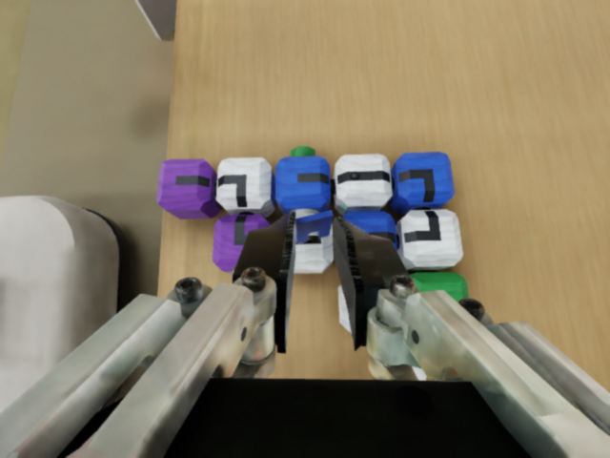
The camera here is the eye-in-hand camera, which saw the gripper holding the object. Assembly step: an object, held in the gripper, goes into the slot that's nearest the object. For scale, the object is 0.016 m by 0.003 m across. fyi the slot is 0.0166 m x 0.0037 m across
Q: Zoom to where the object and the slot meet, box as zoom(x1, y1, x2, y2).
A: zoom(270, 190, 370, 290)
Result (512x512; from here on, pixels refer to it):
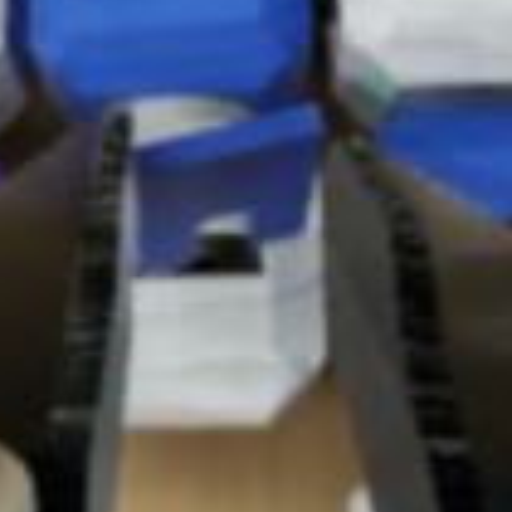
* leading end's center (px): (217, 252)
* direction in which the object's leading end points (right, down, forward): [-0.02, 0.44, 0.90]
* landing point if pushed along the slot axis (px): (218, 259)
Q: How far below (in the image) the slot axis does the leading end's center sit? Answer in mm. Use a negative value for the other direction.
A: 0.6
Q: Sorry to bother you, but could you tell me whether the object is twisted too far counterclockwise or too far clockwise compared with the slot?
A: Counterclockwise
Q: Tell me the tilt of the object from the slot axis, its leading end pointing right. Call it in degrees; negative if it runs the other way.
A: -2.8
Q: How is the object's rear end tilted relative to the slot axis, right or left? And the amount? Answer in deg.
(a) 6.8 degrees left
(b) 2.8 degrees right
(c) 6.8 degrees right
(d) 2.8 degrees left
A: b
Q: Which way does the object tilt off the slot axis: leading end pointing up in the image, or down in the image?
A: down
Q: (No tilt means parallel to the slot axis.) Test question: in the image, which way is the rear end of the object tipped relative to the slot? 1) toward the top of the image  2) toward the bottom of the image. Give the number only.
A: 1
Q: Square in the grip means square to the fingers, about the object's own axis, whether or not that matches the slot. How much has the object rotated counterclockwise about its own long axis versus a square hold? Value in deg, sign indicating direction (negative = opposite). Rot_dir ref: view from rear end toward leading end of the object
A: 17.6
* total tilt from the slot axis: 13.6 degrees
